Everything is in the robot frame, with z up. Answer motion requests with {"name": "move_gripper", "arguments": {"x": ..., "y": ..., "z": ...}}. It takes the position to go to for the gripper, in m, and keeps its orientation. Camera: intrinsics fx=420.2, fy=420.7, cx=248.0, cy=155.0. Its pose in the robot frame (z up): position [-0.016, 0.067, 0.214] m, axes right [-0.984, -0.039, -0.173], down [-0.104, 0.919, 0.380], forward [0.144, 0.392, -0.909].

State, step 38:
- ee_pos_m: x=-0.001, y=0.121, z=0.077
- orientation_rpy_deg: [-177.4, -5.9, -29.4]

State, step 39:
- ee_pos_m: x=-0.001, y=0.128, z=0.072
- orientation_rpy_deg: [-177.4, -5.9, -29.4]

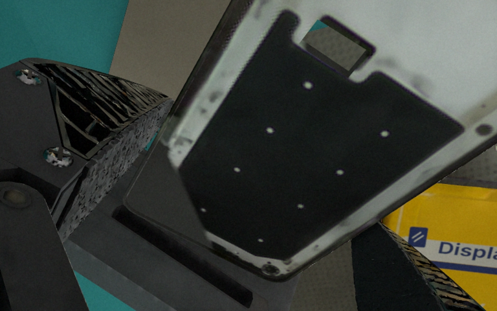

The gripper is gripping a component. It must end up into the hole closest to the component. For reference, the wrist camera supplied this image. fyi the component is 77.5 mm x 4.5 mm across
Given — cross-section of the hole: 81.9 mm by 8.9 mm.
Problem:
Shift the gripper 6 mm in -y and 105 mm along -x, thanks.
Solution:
{"name": "move_gripper", "arguments": {"x": -0.106, "y": 0.122, "z": 0.072}}
